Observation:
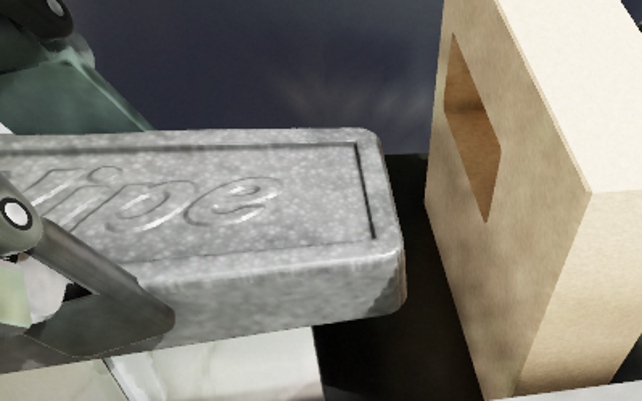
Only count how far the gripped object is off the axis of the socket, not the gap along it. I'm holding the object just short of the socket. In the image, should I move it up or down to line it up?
up
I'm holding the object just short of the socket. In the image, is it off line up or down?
down
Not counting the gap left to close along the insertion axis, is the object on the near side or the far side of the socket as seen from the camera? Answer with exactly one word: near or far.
far
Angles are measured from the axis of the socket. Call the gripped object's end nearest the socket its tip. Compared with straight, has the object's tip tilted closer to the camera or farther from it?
Closer to the camera.
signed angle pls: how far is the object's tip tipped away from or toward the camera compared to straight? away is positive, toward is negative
-2.3°
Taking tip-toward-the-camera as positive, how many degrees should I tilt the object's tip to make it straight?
-2.3 degrees
